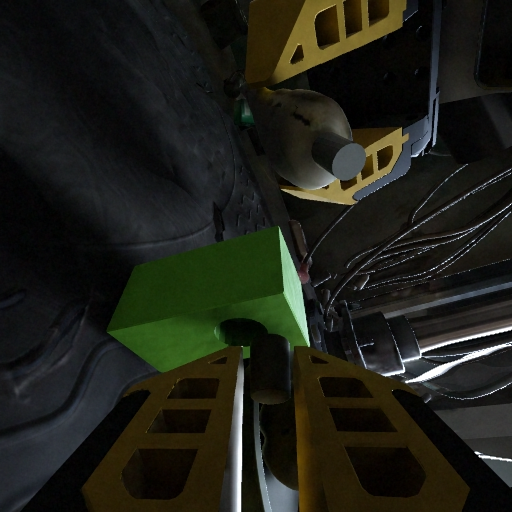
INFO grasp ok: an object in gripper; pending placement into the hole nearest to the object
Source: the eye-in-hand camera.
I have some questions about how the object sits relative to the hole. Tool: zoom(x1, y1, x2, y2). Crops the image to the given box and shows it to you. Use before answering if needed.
zoom(170, 260, 360, 450)
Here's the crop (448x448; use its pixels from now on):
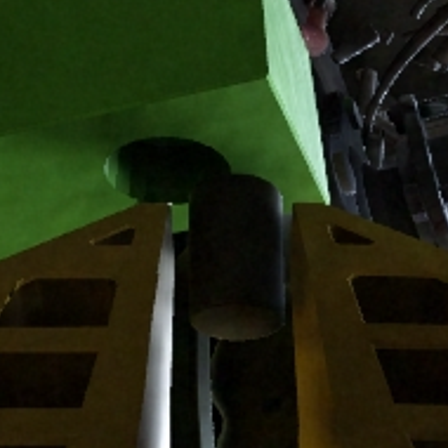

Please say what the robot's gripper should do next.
Shift the object 10.1 mm left. Then guide it straight in.
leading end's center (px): x=234, y=197
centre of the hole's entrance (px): x=167, y=173
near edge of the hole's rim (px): x=165, y=136
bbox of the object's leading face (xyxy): [188, 171, 281, 220]
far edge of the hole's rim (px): x=169, y=205
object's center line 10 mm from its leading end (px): x=235, y=262
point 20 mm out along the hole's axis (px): x=160, y=310
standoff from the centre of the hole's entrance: 3.1 mm
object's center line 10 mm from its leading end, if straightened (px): x=237, y=263
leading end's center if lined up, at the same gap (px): x=166, y=191
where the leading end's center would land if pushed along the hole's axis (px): x=234, y=178
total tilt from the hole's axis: 1.3°
